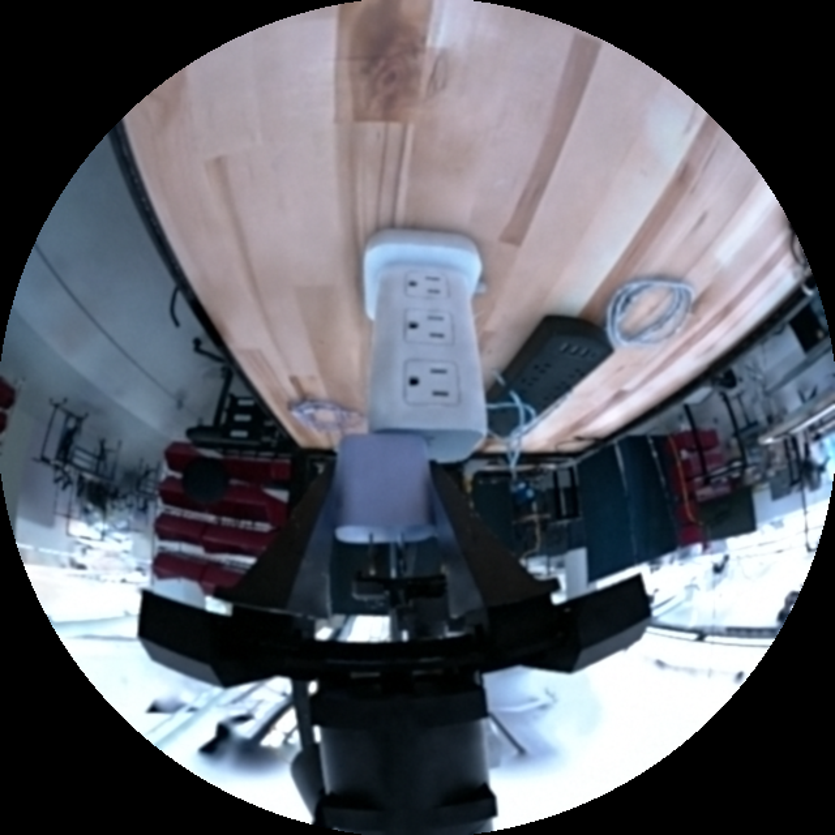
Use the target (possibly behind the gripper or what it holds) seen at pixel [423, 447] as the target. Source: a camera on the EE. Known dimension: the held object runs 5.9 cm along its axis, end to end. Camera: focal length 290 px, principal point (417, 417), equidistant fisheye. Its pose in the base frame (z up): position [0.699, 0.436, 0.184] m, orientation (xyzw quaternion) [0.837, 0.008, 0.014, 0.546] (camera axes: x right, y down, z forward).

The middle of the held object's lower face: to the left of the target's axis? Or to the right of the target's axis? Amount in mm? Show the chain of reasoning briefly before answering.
Leading end at (381, 449), target at (423, 447)
Gap along the axis ≈ 6.0 mm
Pushed straight on, it lands at (382, 437)
Its miss has a component of 41.9 px to the left
Scale that way ≈ 1.92 px/mm
Offset = 41.9 / 1.92 = 21.8 mm
Final answer: left, 21.8 mm
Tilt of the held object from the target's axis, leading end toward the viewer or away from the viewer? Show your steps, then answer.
If it were straight, the held object would be seen about 73° from end-on
It's seen about 58° from end-on
Its tail end leans 73 - 58 = 15° toward the viewer, so its leading end points away from the viewer
Final answer: away
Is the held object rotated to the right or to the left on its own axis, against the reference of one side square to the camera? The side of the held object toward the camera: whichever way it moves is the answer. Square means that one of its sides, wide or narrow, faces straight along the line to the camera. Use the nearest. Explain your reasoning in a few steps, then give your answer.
Across its leading end, its midline runs from (339, 447) to (423, 449)
Square to the camera, that would run from (339, 450) to (423, 447)
So it's rolled about 6° to the right
Final answer: right
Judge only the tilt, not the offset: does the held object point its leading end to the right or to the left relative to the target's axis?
left
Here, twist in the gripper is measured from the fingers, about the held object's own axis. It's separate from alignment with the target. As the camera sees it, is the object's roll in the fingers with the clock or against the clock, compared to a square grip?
with the clock
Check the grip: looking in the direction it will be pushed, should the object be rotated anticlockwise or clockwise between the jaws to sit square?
It should be rotated anticlockwise between the jaws.
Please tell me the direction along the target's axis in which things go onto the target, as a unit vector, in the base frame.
[0.00, 0.00, -1.00]
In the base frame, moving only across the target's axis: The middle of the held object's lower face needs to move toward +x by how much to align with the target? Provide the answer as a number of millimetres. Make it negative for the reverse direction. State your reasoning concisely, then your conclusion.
Move to the right ≈ 21.9 mm, along [1.00, -0.02, 0.00]
Move away from the viewer ≈ 16.1 mm, along [-0.02, -1.00, 0.00]
x: 21.9 × 1.0 + 16.1 × -0.02 = 21.6 mm
Final answer: 21.6
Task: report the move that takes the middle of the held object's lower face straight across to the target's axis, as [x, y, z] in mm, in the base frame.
[21.6, -16.4, 0.0]
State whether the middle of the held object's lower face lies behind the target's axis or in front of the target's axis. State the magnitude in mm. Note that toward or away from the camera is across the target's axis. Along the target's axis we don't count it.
Unclear from this view: somewhere between 18.0 mm in front and 8.0 mm in front. I'd look again from closer, or from another side.
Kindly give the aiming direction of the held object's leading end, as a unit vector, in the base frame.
[-0.08, -0.24, -0.97]
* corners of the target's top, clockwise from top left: (365, 425), (494, 428), (463, 462), (371, 460)
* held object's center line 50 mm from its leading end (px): (386, 551)
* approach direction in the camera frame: [-0.01, -0.92, 0.40]
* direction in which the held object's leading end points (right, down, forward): [-0.10, -0.79, 0.61]
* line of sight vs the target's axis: 72 degrees
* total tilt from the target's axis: 15 degrees
